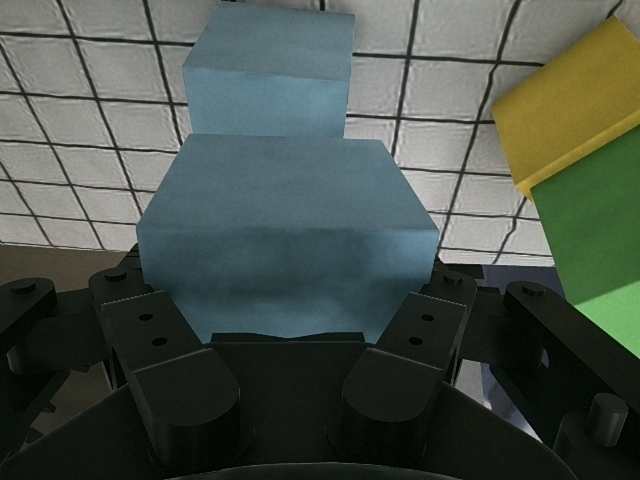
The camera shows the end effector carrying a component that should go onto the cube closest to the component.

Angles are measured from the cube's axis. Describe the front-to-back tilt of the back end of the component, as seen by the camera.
Leaning toward the camera

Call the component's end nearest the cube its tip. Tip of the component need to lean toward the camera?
Yes

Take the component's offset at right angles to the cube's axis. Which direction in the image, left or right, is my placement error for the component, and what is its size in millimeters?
Right, 15.3 mm

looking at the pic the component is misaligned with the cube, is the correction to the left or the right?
to the left

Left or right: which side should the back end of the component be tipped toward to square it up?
Left

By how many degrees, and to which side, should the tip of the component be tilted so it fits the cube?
4.9° to the right

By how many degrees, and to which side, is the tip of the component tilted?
4.9° to the left
